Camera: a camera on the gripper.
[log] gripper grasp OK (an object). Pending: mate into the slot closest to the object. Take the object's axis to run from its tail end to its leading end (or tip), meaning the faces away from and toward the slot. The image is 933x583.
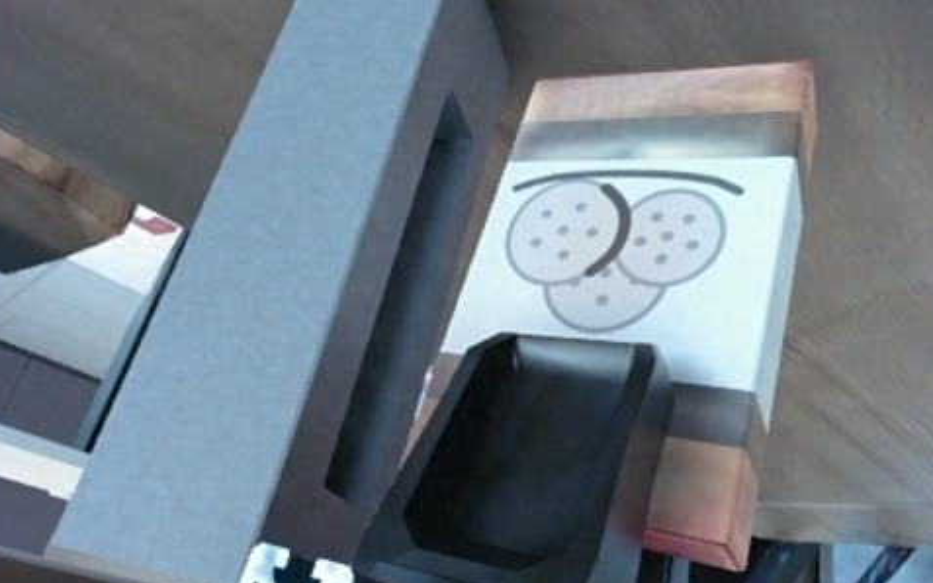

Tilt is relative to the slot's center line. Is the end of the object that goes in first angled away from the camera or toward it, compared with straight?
away

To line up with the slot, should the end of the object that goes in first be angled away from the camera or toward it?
toward

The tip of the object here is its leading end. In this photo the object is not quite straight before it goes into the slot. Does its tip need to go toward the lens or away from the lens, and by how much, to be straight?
Toward the lens, 9°

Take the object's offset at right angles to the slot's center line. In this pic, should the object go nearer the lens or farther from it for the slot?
Nearer

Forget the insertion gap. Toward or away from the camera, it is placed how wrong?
Too far away from the camera

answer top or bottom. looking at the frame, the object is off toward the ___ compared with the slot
top
